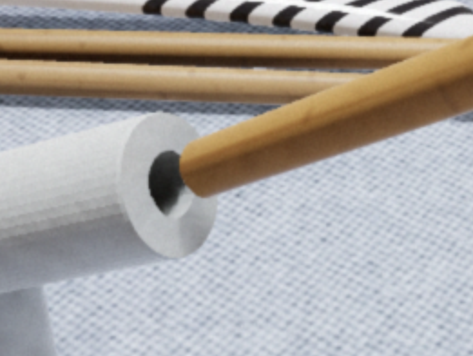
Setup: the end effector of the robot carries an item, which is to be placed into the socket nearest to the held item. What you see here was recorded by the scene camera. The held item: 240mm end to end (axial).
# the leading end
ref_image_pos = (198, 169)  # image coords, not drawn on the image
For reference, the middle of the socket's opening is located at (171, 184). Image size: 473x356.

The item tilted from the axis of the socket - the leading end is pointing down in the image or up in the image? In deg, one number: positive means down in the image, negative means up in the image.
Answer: 5
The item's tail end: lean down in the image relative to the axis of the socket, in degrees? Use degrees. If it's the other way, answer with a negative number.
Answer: -5
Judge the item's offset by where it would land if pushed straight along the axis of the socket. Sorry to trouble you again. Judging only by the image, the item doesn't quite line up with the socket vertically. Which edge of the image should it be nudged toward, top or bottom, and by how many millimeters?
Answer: Bottom, 0.9 mm
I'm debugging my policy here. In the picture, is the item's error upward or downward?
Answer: Upward
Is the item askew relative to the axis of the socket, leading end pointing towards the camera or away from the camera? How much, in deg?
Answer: away, 6°
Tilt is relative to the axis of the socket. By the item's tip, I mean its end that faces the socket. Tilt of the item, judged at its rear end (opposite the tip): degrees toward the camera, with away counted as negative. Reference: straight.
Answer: 6°
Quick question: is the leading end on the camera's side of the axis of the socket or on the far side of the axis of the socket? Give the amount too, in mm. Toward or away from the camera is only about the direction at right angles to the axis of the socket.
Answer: far side, 0.6 mm
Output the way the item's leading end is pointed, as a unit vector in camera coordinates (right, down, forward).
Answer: [-0.77, 0.34, 0.54]
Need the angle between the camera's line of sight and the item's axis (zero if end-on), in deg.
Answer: 45°
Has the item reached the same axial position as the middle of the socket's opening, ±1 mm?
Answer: no
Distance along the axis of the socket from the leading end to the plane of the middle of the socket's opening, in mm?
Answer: 3.6 mm
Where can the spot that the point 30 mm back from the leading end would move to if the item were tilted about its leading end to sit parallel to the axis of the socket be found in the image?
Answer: (434, 115)
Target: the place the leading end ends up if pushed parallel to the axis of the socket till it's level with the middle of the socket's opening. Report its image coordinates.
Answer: (173, 175)
